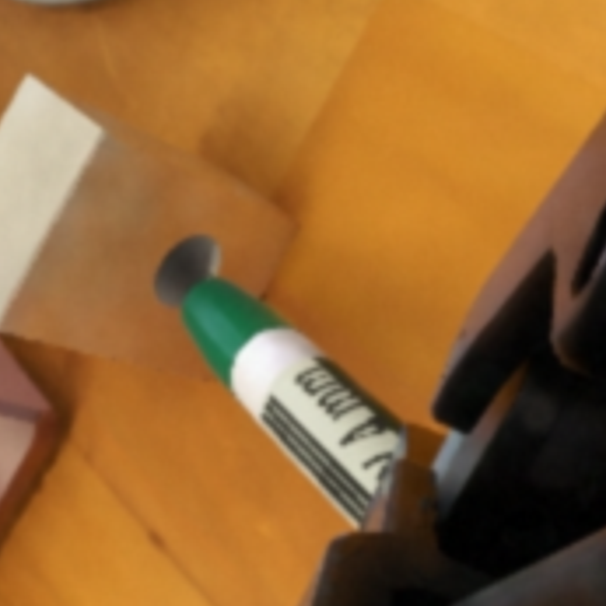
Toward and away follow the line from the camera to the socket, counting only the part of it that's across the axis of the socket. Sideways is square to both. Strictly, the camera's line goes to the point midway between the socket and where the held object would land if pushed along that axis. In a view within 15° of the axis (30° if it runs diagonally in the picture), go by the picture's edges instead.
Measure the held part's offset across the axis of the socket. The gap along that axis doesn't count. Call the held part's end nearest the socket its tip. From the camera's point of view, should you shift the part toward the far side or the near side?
The far side
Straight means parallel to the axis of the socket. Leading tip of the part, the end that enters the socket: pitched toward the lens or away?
Away
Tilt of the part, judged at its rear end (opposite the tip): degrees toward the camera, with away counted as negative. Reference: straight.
21°
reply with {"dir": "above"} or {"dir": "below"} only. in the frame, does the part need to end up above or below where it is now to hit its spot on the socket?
{"dir": "above"}
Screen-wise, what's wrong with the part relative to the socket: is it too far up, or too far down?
It's too far down on the screen.
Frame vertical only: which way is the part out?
Toward the bottom
